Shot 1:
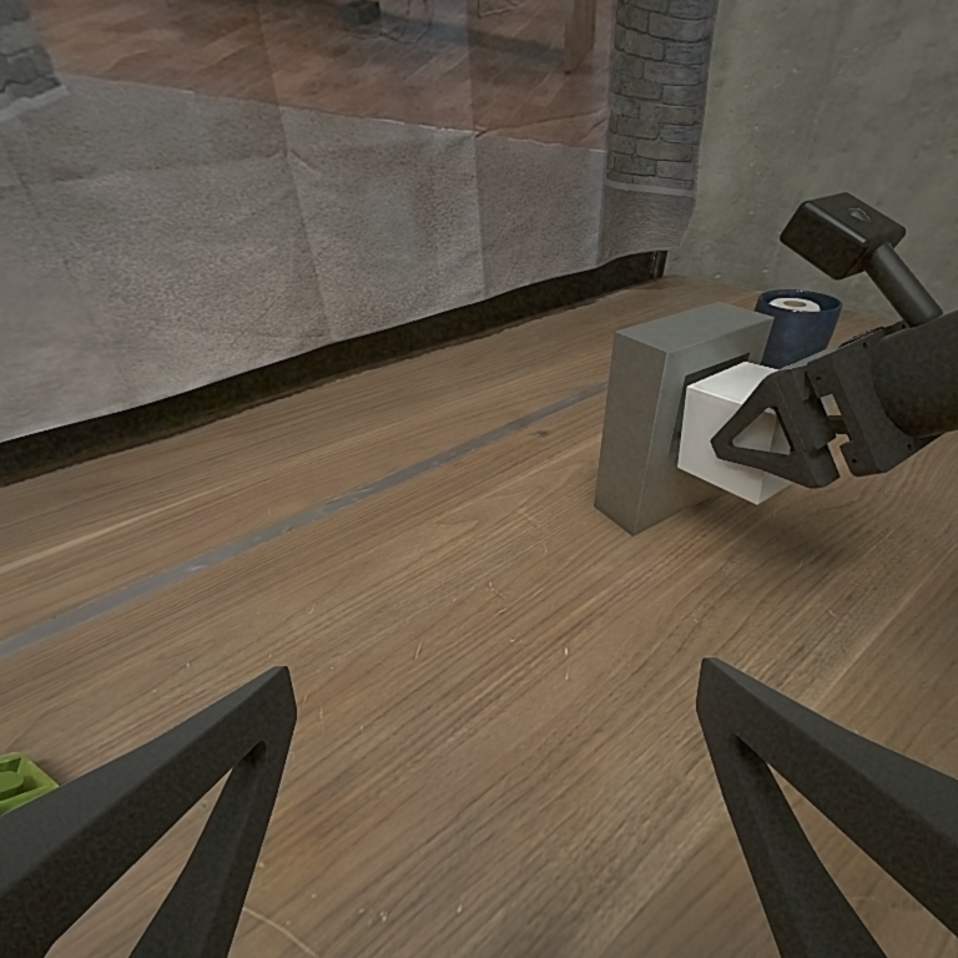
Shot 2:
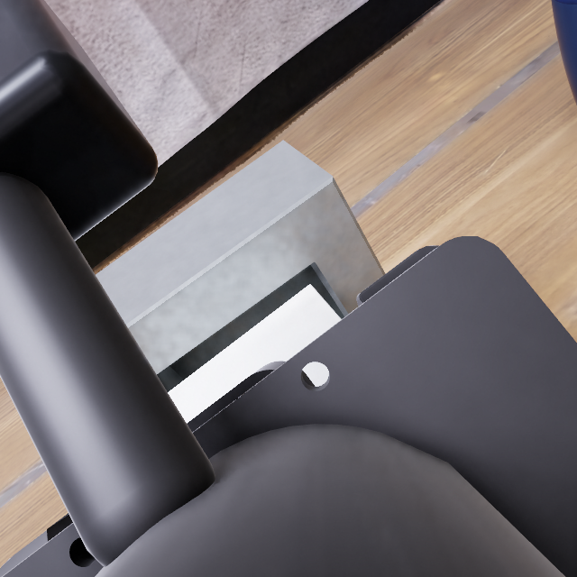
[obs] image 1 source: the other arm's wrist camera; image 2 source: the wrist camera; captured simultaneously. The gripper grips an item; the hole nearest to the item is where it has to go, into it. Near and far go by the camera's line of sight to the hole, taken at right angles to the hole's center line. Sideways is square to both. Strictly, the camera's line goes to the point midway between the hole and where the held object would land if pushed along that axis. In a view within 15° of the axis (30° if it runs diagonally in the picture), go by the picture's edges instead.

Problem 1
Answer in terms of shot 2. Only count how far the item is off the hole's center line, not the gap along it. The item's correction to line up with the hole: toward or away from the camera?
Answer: Toward

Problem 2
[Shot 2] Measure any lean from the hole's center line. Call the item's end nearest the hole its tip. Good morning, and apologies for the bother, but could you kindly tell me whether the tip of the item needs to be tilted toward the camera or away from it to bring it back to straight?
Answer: Toward

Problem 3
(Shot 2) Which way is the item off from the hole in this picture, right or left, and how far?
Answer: Left, 1.4 mm

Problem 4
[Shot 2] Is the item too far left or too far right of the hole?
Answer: left

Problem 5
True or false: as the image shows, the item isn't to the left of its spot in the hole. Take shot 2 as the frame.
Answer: False
